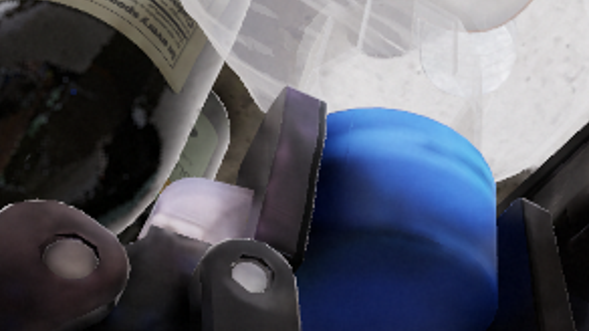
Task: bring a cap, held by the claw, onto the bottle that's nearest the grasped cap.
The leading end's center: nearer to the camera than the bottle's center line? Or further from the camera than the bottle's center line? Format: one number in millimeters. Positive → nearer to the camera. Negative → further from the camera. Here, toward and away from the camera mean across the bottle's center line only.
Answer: -7.8
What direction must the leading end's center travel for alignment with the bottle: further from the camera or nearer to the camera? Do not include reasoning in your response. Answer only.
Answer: nearer
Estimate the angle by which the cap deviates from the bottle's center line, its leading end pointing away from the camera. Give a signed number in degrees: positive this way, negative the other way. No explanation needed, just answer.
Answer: -11
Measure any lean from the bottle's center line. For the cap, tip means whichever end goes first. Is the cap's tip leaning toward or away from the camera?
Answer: It's leaning toward the camera.
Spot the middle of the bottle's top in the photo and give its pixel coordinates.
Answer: (387, 131)
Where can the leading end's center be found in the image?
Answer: (383, 187)
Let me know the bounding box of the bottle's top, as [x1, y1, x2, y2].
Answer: [292, 45, 483, 205]
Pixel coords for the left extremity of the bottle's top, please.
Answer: (290, 118)
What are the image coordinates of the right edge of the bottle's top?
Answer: (483, 144)
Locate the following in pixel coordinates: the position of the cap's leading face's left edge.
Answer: (269, 173)
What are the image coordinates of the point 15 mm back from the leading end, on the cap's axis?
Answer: (375, 252)
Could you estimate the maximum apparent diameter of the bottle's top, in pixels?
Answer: 191
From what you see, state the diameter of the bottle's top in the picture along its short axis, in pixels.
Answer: 160
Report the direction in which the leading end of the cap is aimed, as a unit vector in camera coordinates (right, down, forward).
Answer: [0.05, -0.74, 0.67]
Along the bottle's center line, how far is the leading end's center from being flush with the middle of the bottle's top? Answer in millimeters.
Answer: 7.3 mm
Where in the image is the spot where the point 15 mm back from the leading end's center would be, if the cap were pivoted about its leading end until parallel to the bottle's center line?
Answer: (376, 241)
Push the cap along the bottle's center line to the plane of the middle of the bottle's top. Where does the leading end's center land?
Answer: (386, 165)
